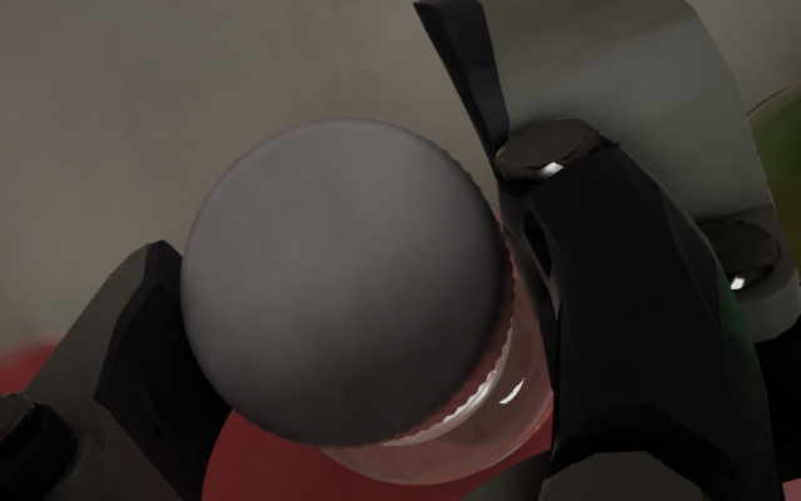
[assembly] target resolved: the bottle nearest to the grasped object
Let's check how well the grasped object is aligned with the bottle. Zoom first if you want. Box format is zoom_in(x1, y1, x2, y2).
zoom_in(190, 11, 680, 501)
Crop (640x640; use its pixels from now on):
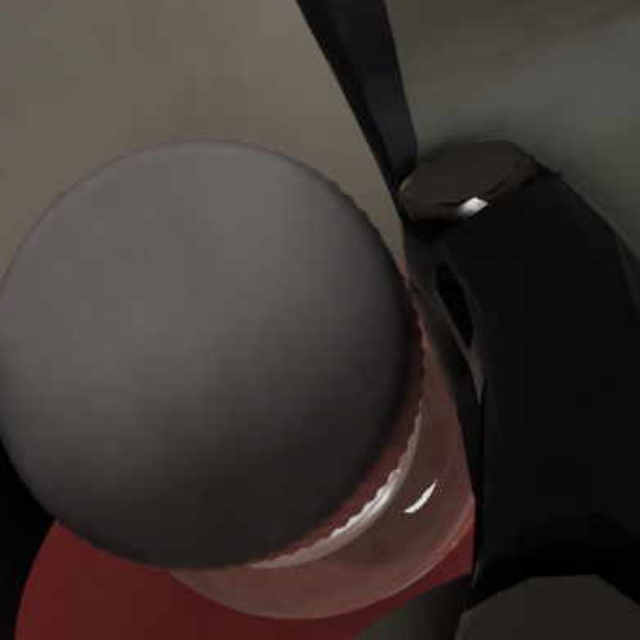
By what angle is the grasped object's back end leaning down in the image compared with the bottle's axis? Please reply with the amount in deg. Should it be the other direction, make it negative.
+1
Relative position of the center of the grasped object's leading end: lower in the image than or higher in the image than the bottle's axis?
higher
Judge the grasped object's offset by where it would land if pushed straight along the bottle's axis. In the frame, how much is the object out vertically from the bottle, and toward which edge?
2 mm, toward the top edge
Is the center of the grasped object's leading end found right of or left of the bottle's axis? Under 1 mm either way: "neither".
right
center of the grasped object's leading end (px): [230, 365]
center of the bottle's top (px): [252, 403]
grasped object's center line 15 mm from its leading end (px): [192, 348]
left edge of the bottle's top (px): [104, 406]
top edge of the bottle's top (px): [253, 250]
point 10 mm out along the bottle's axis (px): [234, 395]
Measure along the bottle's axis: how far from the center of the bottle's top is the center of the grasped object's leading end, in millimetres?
Can't tell exactly from nearly end-on: about 24 to 39 mm. A look from the side would settle it.
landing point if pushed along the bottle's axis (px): [278, 390]
